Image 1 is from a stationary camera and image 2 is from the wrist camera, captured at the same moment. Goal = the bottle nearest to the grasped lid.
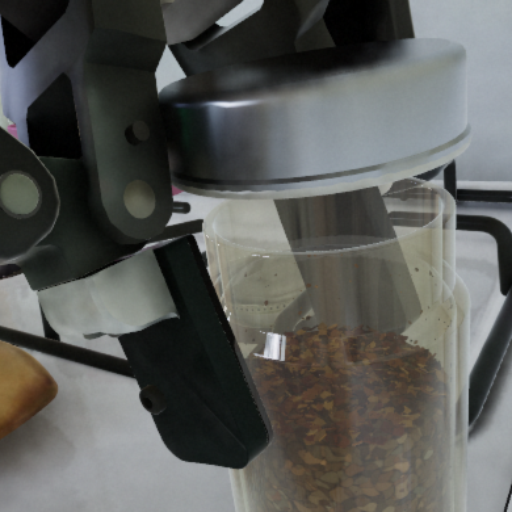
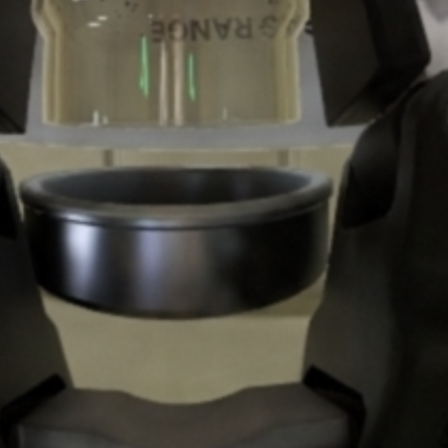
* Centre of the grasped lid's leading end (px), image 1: (309, 154)
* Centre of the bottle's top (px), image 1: (322, 207)
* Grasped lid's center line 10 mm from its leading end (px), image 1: (303, 89)
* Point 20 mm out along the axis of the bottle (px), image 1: (312, 79)
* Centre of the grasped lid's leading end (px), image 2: (175, 180)
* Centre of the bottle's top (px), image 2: (171, 124)
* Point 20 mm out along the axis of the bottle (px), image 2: (173, 249)
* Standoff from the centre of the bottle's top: 0.8 cm
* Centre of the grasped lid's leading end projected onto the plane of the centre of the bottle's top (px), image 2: (174, 124)
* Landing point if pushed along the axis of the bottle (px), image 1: (313, 205)

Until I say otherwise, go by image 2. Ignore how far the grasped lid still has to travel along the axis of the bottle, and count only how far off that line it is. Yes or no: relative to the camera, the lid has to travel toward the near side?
No

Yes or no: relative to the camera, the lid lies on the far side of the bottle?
No

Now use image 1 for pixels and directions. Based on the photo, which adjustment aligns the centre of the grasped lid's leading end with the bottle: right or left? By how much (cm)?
Right, 0.1 cm
